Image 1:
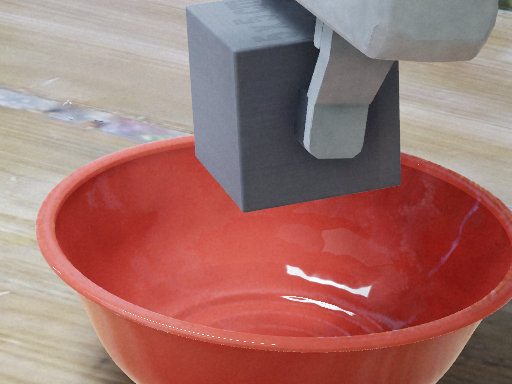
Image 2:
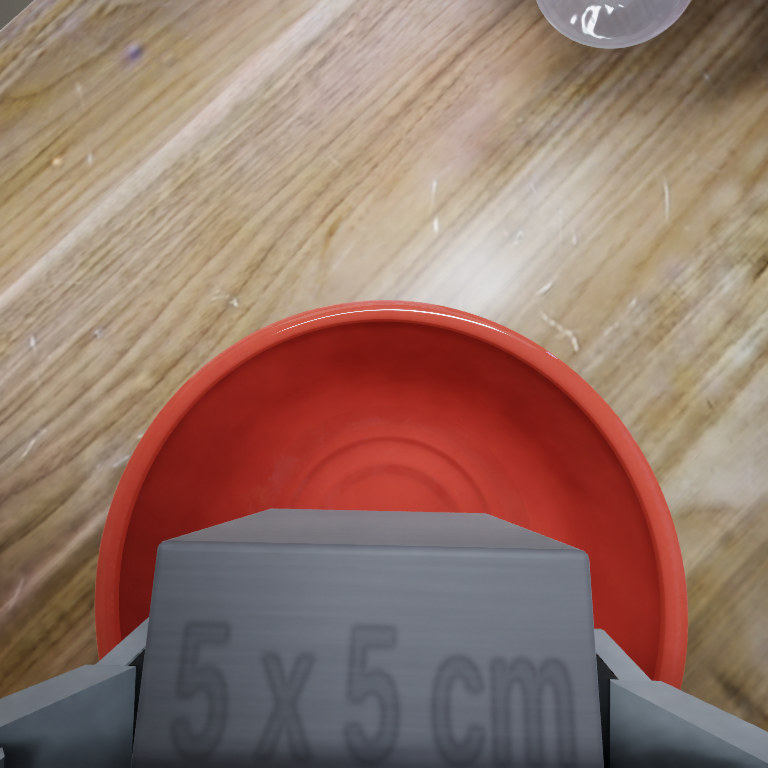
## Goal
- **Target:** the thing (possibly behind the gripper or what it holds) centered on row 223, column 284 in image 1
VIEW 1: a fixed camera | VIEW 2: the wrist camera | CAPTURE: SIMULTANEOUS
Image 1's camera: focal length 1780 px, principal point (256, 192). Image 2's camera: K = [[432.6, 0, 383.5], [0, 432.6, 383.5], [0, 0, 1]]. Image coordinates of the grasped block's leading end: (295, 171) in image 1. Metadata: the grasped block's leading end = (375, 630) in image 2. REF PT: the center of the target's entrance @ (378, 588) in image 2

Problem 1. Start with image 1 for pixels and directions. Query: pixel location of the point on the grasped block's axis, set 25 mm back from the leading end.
(292, 99)
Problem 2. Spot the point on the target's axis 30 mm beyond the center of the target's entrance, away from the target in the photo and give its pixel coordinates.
(290, 140)
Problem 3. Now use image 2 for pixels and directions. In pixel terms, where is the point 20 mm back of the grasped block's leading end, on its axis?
(373, 668)
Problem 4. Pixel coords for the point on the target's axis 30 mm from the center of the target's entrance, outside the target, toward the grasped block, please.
(367, 640)
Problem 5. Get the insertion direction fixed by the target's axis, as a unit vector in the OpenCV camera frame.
[0.06, 0.12, 0.99]
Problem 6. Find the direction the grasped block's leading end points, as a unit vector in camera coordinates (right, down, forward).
[0.00, 0.20, 0.98]
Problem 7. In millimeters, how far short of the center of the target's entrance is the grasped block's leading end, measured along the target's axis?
18.4 mm
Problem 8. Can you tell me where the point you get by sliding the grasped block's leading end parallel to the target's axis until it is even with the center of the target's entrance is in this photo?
(381, 600)
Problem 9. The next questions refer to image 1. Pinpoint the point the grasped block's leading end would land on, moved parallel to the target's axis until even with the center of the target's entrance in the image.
(292, 221)
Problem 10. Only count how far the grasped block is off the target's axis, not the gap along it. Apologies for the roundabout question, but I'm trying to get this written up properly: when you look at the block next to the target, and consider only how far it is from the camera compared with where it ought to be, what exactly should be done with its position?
Move it closer to the camera
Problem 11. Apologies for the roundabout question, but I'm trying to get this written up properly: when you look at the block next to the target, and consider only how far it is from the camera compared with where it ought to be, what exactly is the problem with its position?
It's too far from the camera
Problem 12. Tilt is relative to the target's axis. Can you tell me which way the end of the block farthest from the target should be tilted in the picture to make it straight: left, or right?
Right
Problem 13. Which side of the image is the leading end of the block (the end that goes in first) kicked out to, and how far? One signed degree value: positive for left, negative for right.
-6°
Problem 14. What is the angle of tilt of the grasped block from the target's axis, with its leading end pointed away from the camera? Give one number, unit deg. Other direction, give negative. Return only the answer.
-1
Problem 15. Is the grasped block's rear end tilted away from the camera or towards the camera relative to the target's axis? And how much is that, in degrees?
1° away
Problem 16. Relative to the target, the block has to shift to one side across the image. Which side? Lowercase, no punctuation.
left
